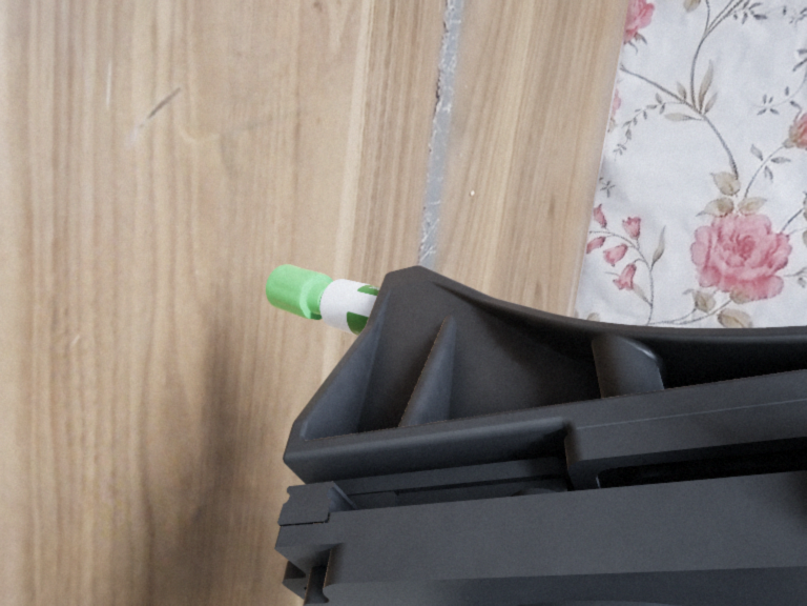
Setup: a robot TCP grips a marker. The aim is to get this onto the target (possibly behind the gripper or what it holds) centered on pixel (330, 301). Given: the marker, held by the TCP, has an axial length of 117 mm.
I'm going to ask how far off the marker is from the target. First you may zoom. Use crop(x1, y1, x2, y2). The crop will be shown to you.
crop(280, 240, 390, 350)
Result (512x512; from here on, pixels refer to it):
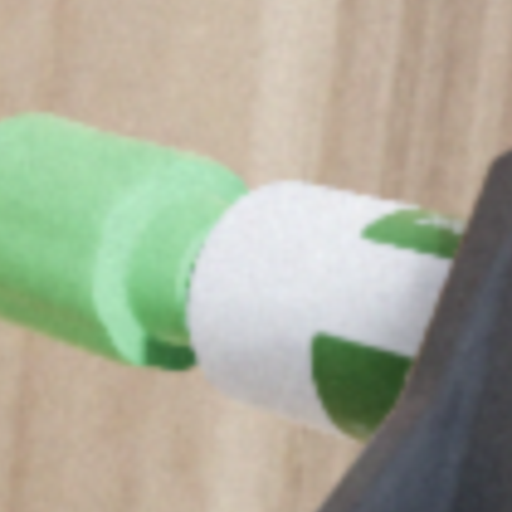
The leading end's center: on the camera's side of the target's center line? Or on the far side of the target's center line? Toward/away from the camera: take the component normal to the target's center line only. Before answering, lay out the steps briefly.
Leading end at (274, 294), target at (237, 283)
Gap along the axis ≈ 0.6 mm
Pushed straight on, it lands at (268, 292)
Its miss has a component of 32.5 px away from the camera
Scale that way ≈ 10.24 px/mm
Offset = 32.5 / 10.24 = 3.2 mm
Answer: far side
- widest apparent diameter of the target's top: 144 px
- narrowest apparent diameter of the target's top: 109 px
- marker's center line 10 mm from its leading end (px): (364, 318)
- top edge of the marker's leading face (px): (306, 184)
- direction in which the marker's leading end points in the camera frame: [-0.73, -0.17, 0.66]
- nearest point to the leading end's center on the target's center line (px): (243, 285)
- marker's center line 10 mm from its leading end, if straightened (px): (363, 321)
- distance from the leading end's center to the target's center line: 3.2 mm
